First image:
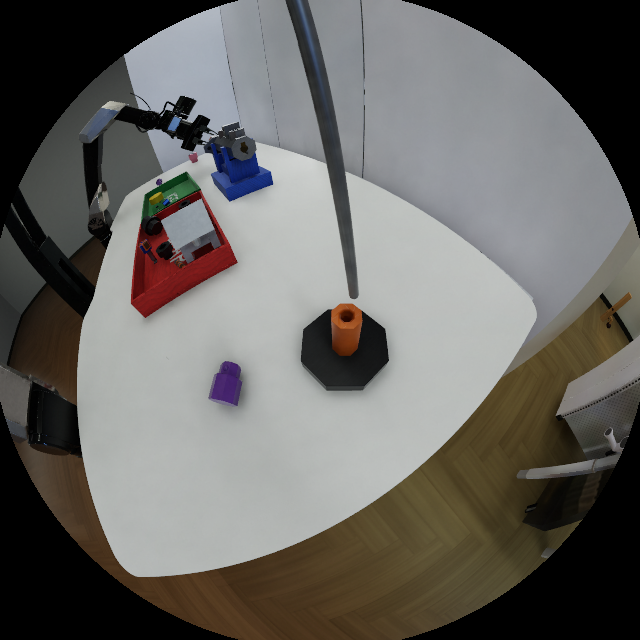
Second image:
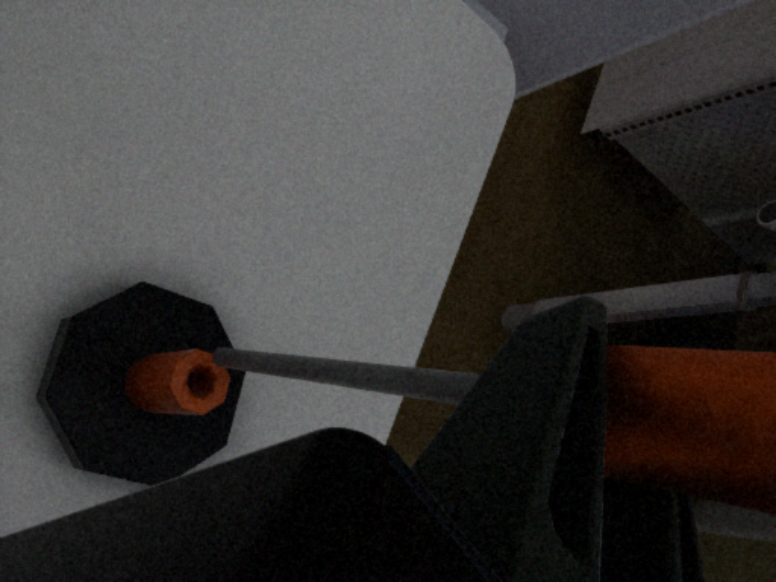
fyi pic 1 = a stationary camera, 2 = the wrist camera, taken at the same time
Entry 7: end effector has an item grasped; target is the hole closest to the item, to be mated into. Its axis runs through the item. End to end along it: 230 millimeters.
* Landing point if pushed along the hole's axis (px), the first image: (353, 307)
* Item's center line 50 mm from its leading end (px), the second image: (283, 365)
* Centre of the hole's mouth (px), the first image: (346, 315)
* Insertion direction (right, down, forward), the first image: [0.06, 0.54, 0.84]
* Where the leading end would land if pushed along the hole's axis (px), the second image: (203, 358)
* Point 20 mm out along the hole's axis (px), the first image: (347, 296)
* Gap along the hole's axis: 12 mm
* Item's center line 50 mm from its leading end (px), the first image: (346, 232)
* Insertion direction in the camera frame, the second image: [-0.59, 0.10, 0.80]

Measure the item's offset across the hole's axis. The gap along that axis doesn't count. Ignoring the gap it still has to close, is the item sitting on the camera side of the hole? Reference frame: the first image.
No

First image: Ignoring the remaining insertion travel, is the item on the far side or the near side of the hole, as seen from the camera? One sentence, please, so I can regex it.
It is on the far side.
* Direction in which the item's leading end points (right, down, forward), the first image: [0.19, 0.51, 0.84]
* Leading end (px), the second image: (219, 356)

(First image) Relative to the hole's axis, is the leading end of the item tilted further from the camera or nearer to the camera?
Further

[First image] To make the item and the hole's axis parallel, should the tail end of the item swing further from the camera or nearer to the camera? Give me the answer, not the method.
Further
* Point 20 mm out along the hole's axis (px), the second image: (227, 380)
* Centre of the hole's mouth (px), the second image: (200, 381)
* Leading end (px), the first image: (354, 296)

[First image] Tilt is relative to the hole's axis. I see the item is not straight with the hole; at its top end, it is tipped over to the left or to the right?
It is tipped to the left.

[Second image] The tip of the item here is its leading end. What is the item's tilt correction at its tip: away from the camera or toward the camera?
The tip needs 6° toward the camera.

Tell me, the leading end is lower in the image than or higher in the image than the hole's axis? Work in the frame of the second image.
Higher

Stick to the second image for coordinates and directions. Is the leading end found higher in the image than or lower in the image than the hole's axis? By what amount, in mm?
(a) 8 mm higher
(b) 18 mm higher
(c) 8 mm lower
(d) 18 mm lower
a
